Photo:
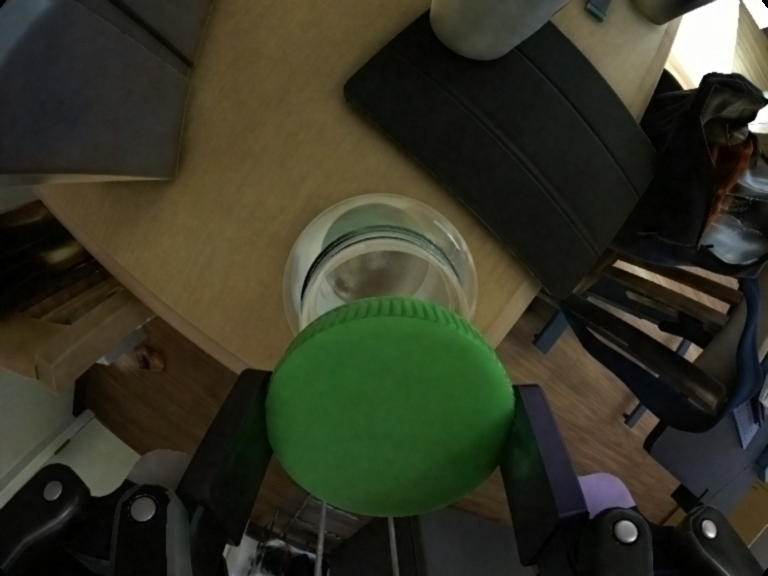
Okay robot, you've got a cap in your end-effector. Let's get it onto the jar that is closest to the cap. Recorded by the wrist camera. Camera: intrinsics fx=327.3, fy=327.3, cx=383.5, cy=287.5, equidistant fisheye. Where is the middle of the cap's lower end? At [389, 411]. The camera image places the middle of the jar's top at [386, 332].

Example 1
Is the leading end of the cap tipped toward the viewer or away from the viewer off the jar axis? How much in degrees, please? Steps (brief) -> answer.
If it were straight, the cap would be seen about 35° from end-on
It's seen about 33° from end-on
Its tail end leans 35 - 33 = 2° toward the viewer, so its leading end points away from the viewer
Answer: away, 2 degrees
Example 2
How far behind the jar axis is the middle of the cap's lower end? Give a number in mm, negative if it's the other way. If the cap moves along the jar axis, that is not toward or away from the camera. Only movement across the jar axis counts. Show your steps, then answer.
Leading end at [389, 411], jar at [386, 332]
Gap along the axis ≈ 14.6 mm
Pushed straight on, it lands at [386, 383]
Its miss has a component of 50.3 px away from the viewer
Scale that way ≈ 3.18 px/mm
Offset = 50.3 / 3.18 = 15.8 mm
Answer: 15.8
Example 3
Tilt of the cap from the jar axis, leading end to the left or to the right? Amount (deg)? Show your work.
Leading end at [389, 411]
10 mm back along its center line: [389, 434]
If it were straight, that would be at [392, 435]
The difference has a component of 2.9 px to the left
At about 4.44 px/mm, that's 2.9 / 4.44 = 0.7 mm
Its tail end leans asin(0.7 / 10) = 4° that way, so its leading end points to the right
Answer: right, 4 degrees
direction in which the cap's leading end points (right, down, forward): [0.02, -0.20, 0.98]
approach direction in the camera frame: [-0.05, -0.23, 0.97]
